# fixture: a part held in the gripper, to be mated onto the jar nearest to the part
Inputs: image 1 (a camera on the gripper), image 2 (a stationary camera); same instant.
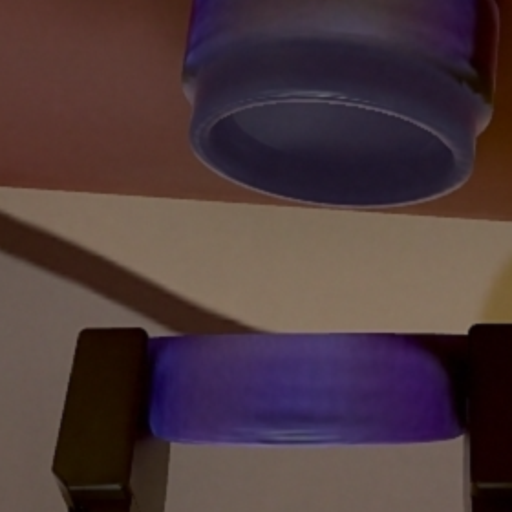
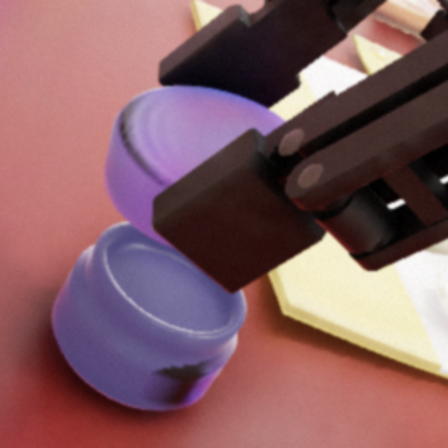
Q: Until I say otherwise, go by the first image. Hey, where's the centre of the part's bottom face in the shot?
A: (310, 337)
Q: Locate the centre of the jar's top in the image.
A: (330, 157)
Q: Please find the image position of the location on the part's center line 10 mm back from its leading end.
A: (311, 429)
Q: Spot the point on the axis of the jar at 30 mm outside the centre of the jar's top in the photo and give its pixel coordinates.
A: (302, 427)
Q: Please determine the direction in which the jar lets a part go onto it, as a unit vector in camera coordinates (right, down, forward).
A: [0.10, -0.97, 0.23]
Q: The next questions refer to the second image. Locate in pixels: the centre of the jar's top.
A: (173, 276)
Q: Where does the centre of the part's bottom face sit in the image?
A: (202, 188)
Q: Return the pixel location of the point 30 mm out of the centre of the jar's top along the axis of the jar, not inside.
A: (250, 149)
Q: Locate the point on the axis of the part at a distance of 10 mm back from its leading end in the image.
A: (217, 142)
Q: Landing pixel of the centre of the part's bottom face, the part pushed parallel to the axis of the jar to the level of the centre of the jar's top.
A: (155, 268)
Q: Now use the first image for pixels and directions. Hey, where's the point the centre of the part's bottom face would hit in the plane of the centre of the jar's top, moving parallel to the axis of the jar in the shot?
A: (328, 169)
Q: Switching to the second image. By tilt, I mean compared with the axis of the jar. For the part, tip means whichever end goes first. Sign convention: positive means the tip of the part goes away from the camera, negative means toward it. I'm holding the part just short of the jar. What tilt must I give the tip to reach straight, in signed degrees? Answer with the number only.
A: -10
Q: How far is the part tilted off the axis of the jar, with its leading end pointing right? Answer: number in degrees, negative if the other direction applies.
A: +11
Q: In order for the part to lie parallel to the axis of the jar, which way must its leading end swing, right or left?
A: left
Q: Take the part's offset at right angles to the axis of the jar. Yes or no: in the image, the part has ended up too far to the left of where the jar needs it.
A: Yes
